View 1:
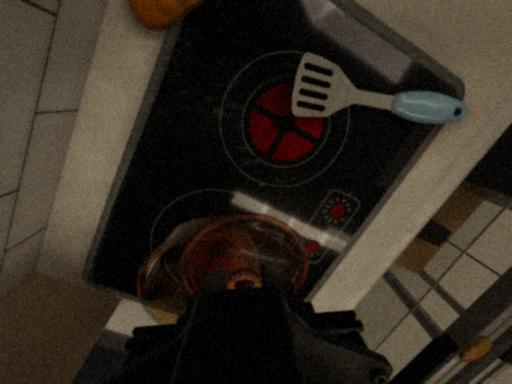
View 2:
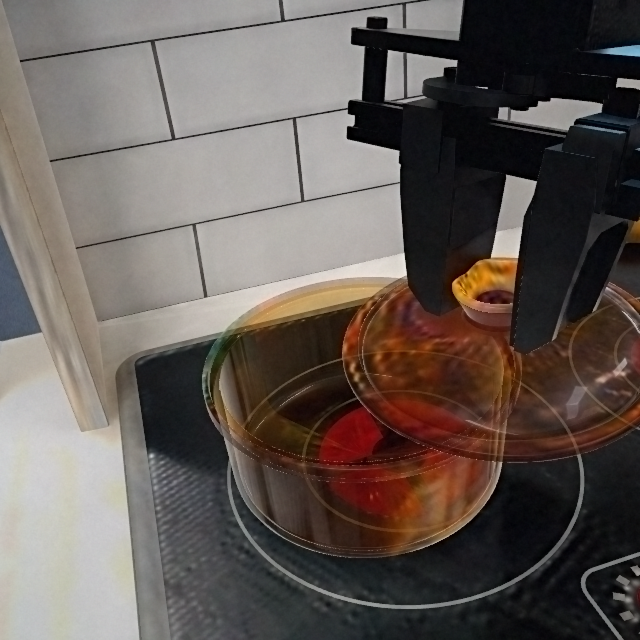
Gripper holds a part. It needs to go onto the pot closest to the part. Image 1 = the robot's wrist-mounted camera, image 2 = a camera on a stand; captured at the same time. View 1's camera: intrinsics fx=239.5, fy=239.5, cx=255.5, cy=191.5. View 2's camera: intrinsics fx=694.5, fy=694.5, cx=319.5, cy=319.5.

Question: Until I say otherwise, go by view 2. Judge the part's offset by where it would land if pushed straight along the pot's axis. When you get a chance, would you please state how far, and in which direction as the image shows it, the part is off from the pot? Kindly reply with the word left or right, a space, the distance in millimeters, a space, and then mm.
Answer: right 37.7 mm

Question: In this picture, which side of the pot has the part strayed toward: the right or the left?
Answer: It has strayed toward the right.

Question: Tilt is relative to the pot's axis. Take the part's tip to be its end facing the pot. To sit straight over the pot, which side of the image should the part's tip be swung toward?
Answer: Left

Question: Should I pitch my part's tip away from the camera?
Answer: No.

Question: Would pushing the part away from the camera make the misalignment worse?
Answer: No

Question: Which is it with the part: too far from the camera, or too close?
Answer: Too close to the camera, 1.0 mm.
